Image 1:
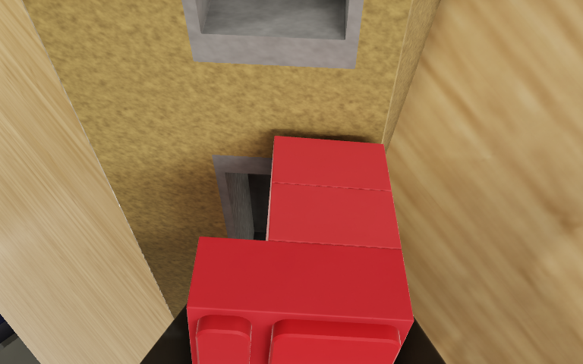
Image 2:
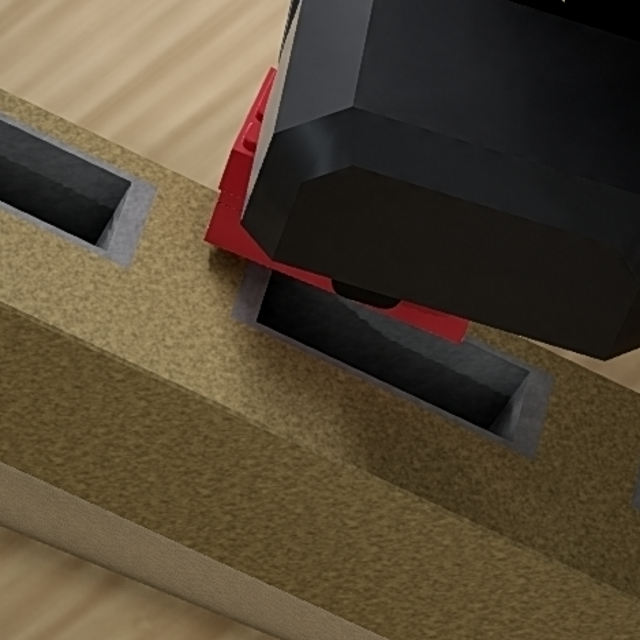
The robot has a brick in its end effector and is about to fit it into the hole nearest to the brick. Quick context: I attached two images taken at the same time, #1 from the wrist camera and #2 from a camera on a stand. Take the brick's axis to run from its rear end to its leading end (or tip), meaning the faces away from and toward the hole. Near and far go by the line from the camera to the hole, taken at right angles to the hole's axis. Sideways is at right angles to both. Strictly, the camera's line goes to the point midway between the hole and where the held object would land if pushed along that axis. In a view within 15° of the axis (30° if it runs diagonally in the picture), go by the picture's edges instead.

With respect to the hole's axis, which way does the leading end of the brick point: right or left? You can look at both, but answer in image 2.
Right
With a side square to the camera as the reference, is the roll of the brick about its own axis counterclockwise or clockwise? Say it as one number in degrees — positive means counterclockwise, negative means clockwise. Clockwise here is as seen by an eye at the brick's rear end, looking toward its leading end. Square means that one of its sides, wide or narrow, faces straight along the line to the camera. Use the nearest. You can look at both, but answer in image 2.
-1
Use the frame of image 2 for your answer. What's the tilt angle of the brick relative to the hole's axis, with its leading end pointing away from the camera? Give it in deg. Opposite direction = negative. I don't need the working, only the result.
-1
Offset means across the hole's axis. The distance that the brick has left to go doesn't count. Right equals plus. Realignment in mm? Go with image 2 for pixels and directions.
15 mm
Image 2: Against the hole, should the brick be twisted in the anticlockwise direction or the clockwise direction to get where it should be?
anticlockwise
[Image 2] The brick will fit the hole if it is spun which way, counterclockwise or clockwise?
counterclockwise
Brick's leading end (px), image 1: (310, 243)
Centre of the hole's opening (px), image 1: (280, 248)
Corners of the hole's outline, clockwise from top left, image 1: (224, 172), (331, 178), (318, 300), (245, 296)
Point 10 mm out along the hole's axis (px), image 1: (276, 293)
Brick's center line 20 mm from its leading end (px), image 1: (312, 349)
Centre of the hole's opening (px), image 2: (395, 347)
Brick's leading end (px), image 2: (343, 264)
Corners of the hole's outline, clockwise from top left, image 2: (278, 251), (530, 371), (512, 442), (255, 321)
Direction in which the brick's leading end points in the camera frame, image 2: [-0.29, 0.67, 0.69]
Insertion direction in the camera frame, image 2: [-0.42, 0.57, 0.70]
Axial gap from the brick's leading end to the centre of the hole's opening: 7 mm
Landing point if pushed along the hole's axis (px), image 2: (328, 288)
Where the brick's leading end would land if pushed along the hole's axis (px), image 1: (312, 211)
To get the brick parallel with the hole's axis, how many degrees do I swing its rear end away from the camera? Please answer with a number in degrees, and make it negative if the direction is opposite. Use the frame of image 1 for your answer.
9
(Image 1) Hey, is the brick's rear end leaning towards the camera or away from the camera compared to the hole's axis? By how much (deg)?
Towards, 9°
